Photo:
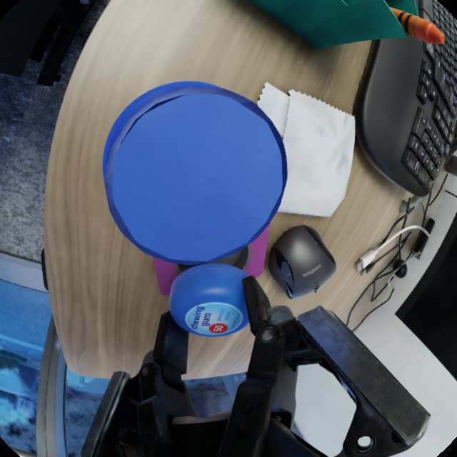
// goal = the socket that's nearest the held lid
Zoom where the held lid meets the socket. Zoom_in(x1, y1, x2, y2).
zoom_in(80, 170, 280, 370)
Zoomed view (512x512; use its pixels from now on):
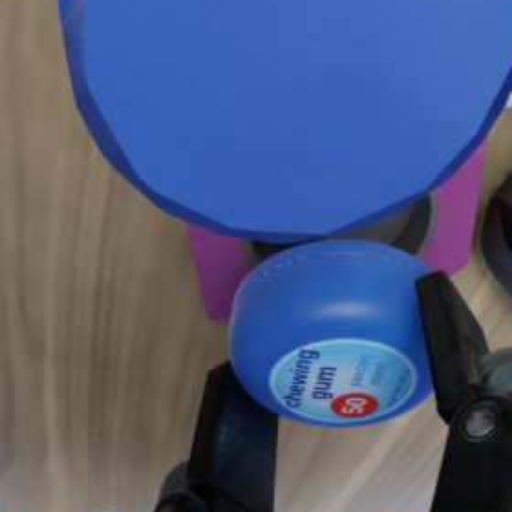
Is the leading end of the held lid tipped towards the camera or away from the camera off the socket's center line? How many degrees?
5° away
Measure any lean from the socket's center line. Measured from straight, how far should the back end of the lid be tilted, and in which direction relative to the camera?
5°, away from the camera
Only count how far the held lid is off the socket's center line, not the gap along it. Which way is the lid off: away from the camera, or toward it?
toward
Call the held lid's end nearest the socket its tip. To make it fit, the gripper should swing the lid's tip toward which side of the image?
Left
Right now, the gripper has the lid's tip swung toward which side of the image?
Right
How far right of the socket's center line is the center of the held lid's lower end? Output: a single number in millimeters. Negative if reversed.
-10.6
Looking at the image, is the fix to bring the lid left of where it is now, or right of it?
The fix is to bring it right.
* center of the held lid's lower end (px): (341, 318)
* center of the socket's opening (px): (344, 232)
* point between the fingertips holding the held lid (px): (339, 335)
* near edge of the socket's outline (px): (314, 158)
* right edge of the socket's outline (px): (429, 194)
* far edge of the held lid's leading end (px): (370, 378)
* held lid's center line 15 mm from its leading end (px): (343, 365)
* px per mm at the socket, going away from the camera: 2.5
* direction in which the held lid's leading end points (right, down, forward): [-0.08, -0.49, 0.87]
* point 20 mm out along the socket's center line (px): (365, 275)
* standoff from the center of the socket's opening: 34.5 mm
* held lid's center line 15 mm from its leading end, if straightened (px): (360, 362)
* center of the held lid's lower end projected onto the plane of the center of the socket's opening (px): (308, 237)
